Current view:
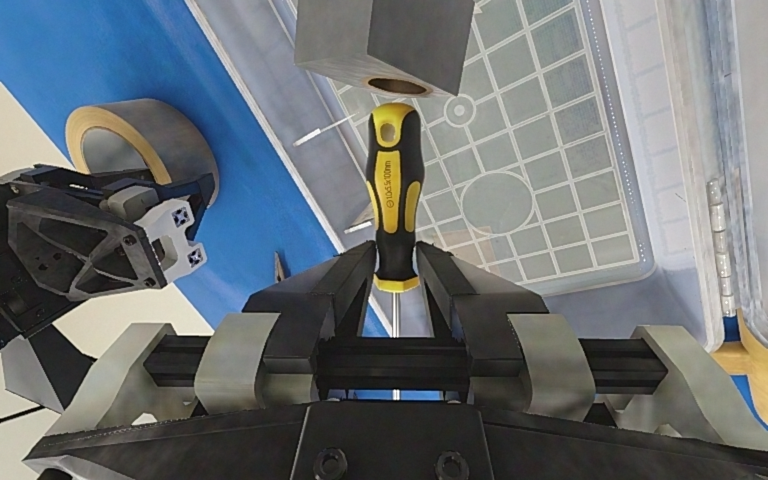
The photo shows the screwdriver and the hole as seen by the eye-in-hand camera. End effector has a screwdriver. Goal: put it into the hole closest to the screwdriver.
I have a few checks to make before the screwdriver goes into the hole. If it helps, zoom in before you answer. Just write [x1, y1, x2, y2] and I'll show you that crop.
[270, 0, 540, 270]
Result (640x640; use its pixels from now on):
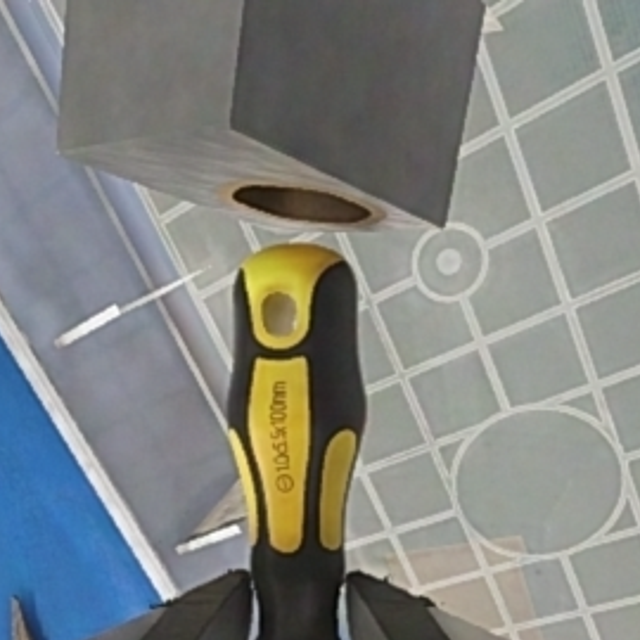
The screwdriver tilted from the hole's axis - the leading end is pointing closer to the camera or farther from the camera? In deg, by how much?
farther, 1.3 deg
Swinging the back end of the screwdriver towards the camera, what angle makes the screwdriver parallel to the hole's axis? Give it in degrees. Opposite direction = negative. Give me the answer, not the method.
-1.3
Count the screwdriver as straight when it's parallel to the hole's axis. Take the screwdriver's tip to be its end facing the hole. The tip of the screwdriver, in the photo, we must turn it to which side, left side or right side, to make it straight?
right
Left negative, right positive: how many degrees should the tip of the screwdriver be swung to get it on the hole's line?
8.9°
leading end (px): (295, 244)
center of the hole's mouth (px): (300, 205)
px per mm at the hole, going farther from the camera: 1.2
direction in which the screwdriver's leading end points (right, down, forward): [-0.01, -0.98, -0.21]
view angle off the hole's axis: 78.1 deg
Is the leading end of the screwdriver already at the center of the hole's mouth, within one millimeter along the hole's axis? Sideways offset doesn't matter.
no
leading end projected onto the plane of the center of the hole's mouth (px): (300, 205)
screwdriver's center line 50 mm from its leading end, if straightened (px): (258, 503)
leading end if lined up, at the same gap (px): (295, 244)
